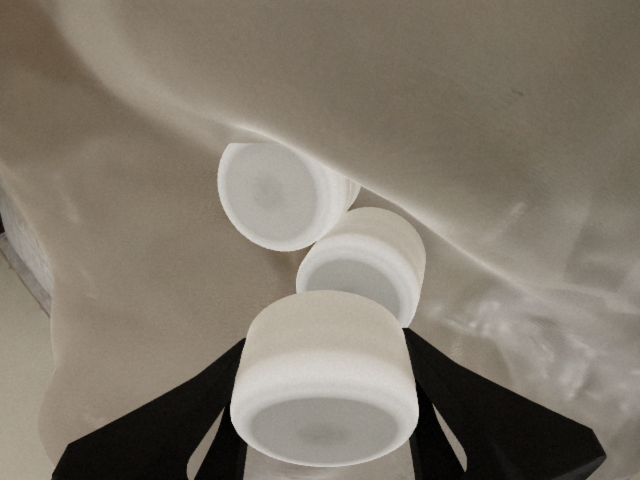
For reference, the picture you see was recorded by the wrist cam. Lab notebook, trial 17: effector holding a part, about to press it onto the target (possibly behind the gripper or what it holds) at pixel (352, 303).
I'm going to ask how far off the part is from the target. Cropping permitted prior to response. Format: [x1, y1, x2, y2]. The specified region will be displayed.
[210, 140, 500, 430]
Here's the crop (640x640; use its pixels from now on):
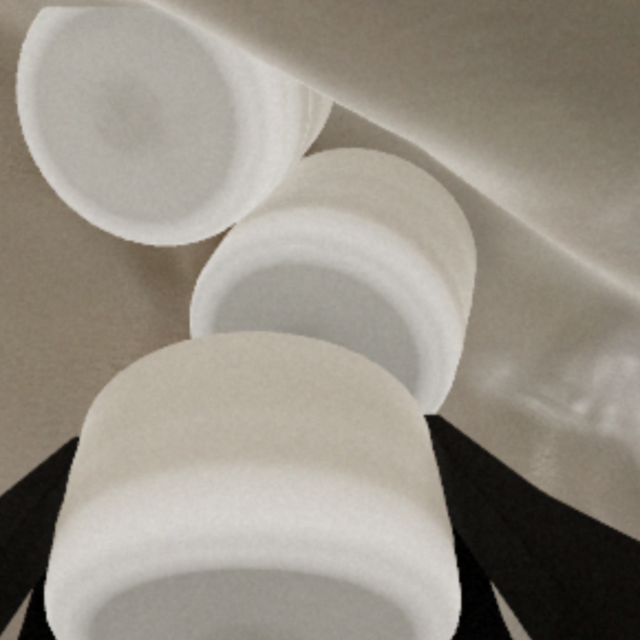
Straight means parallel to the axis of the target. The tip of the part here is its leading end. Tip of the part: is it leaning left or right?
Left.
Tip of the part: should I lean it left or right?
Right.
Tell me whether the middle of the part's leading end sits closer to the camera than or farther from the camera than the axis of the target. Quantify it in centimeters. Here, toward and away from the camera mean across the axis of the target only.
0.0 cm
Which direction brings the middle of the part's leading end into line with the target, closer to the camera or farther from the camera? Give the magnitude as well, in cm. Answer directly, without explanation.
0.0 cm
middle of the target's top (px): [313, 360]
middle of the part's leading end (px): [255, 470]
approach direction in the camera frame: [0.35, -0.43, 0.83]
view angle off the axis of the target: 40°
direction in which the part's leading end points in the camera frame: [0.03, -0.47, 0.88]
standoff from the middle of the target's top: 3.0 cm
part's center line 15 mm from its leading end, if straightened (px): [218, 542]
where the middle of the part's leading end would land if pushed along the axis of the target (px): [310, 357]
